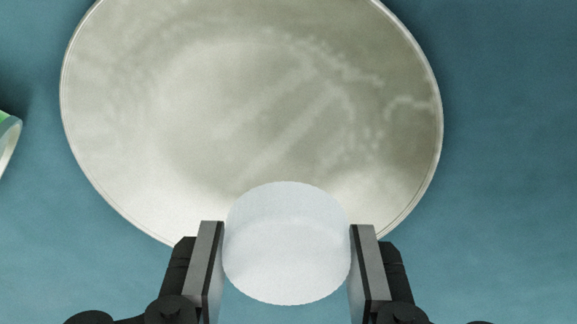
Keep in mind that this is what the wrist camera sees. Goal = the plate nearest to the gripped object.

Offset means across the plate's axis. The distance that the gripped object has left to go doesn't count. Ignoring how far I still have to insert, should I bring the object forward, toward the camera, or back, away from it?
I should bring it forward.

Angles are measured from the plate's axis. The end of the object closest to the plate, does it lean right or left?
It leans left.

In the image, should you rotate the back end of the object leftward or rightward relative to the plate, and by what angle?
Leftward, 3.3°

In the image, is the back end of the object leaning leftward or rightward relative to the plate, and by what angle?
Rightward, 3.3°

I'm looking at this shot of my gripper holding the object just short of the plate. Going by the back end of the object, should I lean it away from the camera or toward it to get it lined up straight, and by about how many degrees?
Away from the camera, 2.8°

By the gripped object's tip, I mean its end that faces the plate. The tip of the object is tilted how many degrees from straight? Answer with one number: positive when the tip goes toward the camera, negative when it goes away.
-2.8°

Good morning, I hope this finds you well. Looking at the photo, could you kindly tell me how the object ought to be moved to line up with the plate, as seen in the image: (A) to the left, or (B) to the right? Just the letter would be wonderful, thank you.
A
